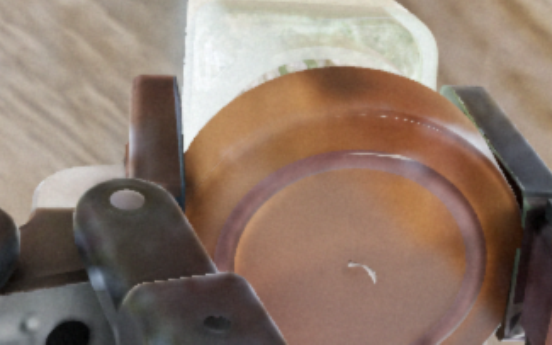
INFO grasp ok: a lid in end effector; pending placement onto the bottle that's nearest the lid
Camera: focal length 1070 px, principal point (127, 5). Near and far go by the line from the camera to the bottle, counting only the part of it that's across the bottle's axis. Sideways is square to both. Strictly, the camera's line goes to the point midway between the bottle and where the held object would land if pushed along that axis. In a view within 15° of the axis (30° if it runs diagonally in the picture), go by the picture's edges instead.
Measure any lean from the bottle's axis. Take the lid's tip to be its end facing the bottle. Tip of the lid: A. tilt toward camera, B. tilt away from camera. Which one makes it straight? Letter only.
B
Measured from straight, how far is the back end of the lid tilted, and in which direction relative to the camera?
15°, away from the camera
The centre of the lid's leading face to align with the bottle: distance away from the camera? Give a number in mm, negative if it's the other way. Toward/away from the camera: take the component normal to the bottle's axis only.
-0.6
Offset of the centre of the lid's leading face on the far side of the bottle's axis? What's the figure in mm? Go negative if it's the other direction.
+0.6
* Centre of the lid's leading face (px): (333, 213)
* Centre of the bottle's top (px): (319, 169)
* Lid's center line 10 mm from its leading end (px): (346, 257)
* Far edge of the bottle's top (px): (363, 283)
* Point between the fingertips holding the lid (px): (302, 127)
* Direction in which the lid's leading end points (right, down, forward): [0.01, -0.39, 0.92]
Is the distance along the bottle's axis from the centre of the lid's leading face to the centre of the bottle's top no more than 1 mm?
No
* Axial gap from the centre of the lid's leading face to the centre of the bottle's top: 18.0 mm
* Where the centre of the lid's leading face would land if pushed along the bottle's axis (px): (318, 174)
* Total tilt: 15°
